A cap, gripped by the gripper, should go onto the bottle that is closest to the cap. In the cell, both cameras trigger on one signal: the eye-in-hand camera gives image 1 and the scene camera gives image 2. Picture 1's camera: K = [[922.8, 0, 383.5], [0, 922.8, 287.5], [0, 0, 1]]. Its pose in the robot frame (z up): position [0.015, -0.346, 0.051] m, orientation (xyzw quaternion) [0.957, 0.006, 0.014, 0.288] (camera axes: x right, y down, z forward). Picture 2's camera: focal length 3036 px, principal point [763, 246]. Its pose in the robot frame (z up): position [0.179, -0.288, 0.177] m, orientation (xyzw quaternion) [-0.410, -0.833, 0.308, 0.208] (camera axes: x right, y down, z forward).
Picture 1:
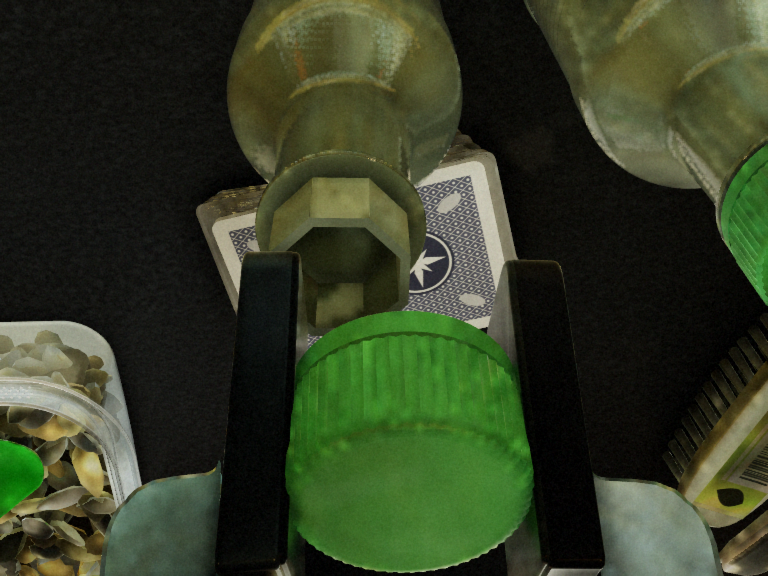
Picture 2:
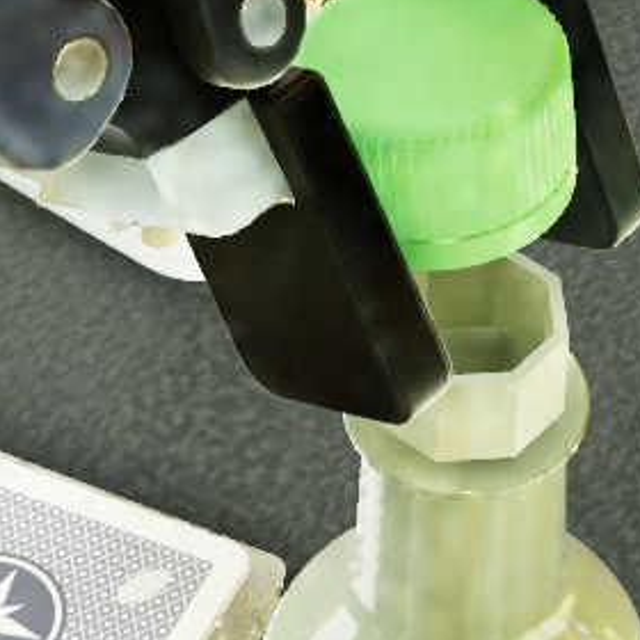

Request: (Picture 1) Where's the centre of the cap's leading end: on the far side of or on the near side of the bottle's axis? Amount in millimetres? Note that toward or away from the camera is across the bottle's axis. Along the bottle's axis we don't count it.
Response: near side, 1.7 mm
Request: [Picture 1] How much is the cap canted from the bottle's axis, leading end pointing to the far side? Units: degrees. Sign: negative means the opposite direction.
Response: -7
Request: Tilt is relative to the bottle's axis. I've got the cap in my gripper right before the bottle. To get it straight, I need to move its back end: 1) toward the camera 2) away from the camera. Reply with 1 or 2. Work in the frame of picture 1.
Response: 1
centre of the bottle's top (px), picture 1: [338, 279]
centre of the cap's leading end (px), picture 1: [403, 394]
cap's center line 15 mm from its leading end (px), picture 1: [409, 501]
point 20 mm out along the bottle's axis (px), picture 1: [335, 368]
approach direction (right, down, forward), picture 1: [-0.02, -0.55, 0.83]
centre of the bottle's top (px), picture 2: [469, 311]
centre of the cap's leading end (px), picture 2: [439, 177]
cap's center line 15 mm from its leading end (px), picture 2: [427, 55]
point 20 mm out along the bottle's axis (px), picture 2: [474, 175]
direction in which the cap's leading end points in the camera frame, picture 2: [0.00, 0.73, 0.68]
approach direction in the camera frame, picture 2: [-0.09, 0.68, 0.72]
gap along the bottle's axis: 27.1 mm
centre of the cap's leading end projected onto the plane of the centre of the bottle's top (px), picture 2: [434, 364]
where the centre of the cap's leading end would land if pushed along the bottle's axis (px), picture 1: [395, 268]
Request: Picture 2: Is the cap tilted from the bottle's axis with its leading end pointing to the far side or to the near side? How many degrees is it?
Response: near side, 4°
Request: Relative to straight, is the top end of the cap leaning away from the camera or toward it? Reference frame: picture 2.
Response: It leans 4 degrees away from the camera.
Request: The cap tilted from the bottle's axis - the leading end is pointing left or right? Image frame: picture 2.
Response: right
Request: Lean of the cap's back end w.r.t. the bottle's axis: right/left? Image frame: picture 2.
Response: left
